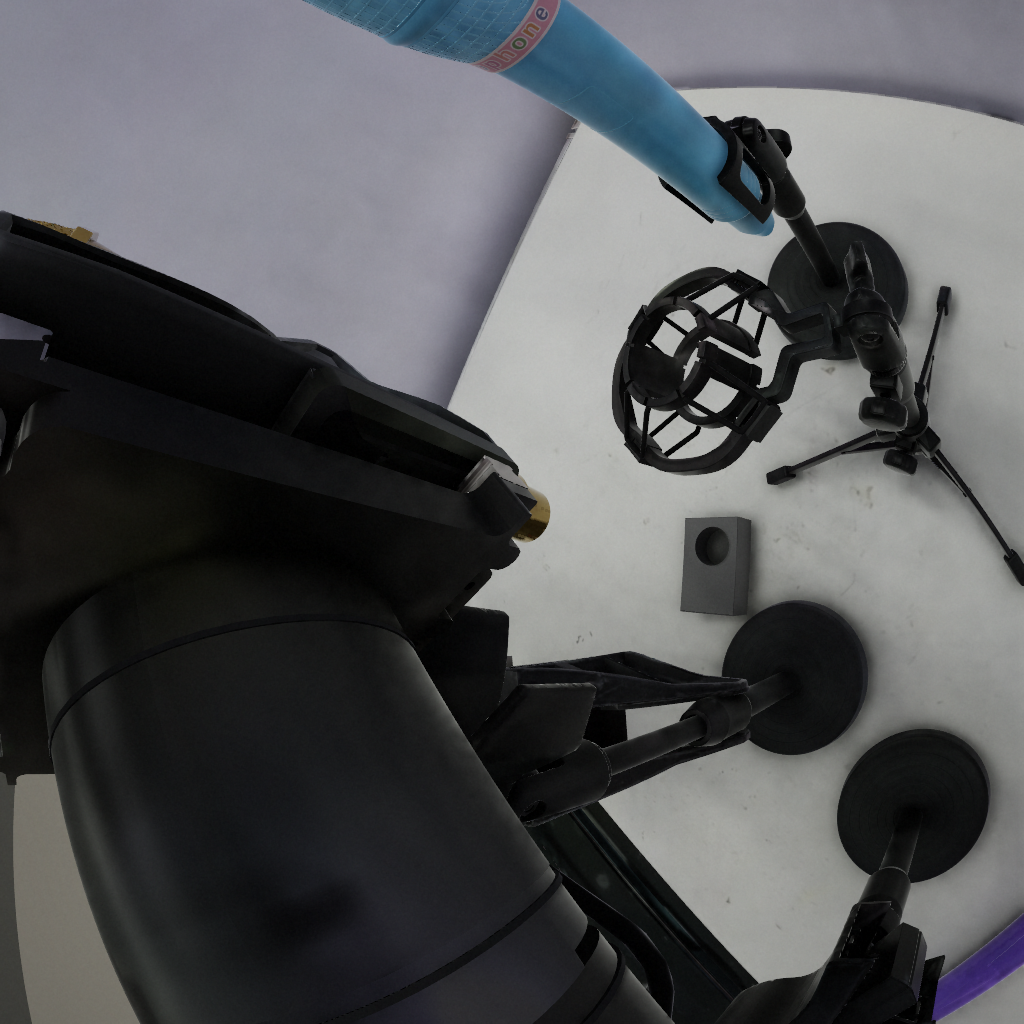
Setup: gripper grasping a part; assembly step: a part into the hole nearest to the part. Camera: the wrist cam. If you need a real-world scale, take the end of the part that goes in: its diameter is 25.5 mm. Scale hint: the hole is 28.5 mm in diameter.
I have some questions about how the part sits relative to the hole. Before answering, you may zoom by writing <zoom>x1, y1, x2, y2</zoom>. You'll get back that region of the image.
<zoom>480, 370, 790, 680</zoom>
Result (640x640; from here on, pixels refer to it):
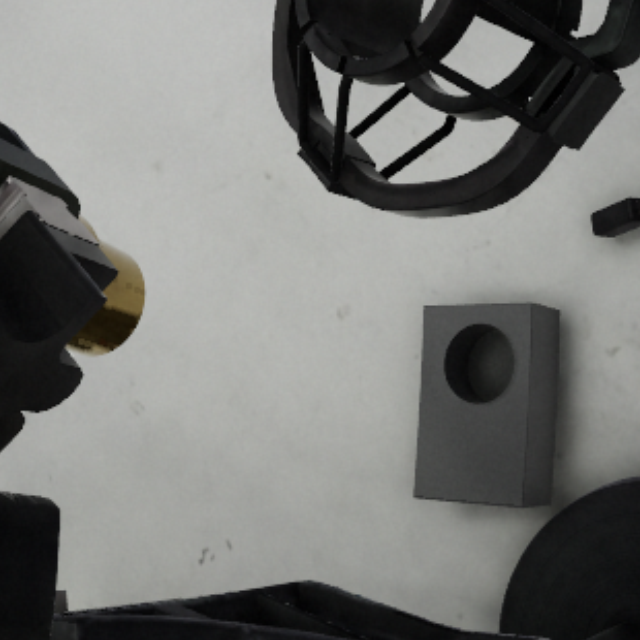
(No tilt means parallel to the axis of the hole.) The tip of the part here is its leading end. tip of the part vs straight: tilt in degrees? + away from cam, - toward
+9°
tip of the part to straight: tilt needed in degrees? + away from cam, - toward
-9°
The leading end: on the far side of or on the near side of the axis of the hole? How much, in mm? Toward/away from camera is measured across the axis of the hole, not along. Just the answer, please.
1.5 mm to the far side
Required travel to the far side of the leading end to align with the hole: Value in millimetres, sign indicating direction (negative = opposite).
-1.5
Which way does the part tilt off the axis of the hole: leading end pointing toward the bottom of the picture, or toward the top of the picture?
down
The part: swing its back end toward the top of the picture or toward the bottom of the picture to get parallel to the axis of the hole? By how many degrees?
9° down
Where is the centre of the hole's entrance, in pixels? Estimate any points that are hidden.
(478, 363)
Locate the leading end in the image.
(101, 302)
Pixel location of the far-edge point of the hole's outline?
(444, 358)
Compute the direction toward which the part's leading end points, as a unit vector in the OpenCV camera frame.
[0.61, 0.25, 0.75]
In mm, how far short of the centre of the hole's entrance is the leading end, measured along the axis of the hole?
182.0 mm
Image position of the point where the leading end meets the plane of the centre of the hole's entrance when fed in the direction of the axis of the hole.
(475, 360)
